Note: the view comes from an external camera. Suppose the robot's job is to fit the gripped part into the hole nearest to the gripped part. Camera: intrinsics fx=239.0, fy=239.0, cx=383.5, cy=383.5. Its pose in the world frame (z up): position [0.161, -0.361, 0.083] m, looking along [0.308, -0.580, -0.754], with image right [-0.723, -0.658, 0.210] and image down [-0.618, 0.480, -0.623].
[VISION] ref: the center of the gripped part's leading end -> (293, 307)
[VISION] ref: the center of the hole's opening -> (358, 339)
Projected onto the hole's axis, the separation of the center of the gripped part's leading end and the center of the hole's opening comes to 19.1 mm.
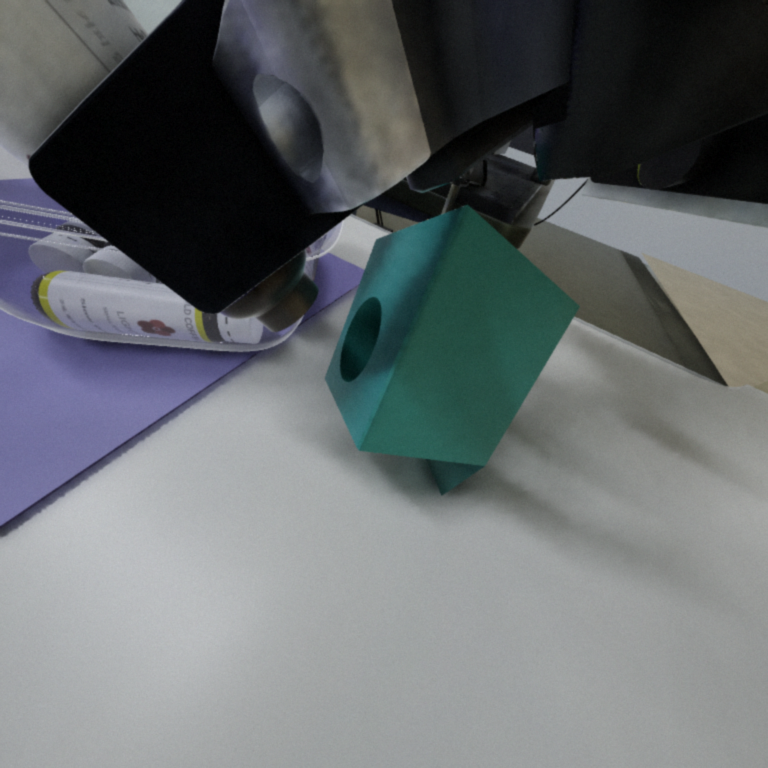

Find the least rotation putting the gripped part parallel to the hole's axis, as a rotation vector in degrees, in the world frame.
[-23, 18, 2]
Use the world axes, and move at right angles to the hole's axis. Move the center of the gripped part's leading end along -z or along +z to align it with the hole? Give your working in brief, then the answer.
Move toward the bottom of the picture ≈ 1.8 mm, along [-0.27, 0.59, -0.76]
Move to the far side ≈ 0.7 mm, along [0.75, -0.37, -0.55]
z: 1.8 × -0.76 + 0.7 × -0.55 = -1.8 mm
Final answer: -z
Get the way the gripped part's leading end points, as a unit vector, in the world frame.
[-0.45, -0.47, -0.76]
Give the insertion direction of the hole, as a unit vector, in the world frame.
[-0.61, -0.72, -0.34]
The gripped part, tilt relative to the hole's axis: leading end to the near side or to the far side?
far side
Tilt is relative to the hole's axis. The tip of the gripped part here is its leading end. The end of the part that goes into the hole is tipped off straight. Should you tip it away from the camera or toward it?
toward
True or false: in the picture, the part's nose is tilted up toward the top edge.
False
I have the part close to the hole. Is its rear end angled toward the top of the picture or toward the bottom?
Top
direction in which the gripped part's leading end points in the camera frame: [0.48, 0.53, 0.70]
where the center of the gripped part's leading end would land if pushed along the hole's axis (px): (361, 334)
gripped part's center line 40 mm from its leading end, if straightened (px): (49, 212)
